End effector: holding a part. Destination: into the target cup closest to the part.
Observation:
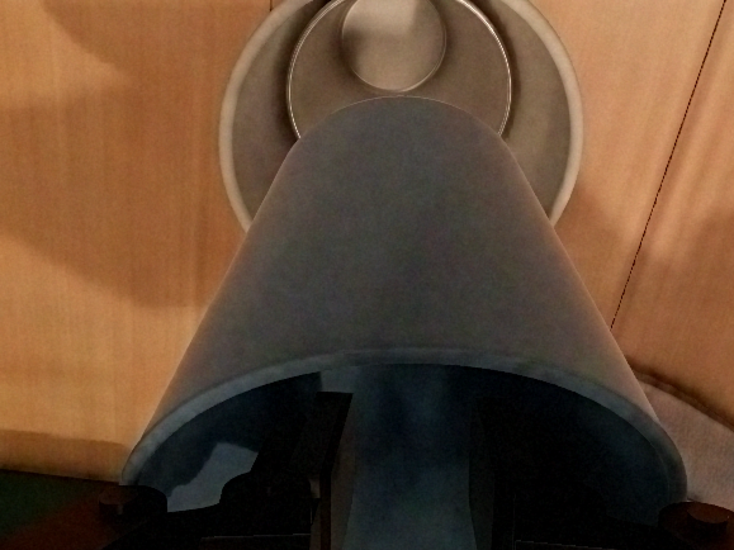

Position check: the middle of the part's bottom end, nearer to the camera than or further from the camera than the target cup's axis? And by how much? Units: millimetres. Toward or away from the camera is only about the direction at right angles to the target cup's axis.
Nearer, 5.0 mm
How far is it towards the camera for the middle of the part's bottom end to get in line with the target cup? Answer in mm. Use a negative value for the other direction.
-5.0
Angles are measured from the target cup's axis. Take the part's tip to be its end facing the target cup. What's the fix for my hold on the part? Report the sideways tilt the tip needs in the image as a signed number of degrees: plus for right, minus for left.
-2°
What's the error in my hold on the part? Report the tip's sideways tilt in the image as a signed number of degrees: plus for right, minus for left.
2°
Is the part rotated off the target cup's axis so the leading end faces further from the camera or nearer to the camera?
Nearer
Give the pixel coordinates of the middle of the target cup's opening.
[402, 156]
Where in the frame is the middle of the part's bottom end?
[399, 195]
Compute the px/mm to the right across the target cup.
4.0
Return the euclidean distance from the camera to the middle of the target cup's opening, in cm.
21.5 cm
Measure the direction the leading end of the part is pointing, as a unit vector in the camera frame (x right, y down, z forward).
[-0.01, -0.72, 0.69]
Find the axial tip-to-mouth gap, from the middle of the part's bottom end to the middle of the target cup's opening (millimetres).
33.0 mm
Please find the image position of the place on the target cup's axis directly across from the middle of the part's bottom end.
[406, 215]
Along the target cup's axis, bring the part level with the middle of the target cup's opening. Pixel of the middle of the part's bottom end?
[396, 138]
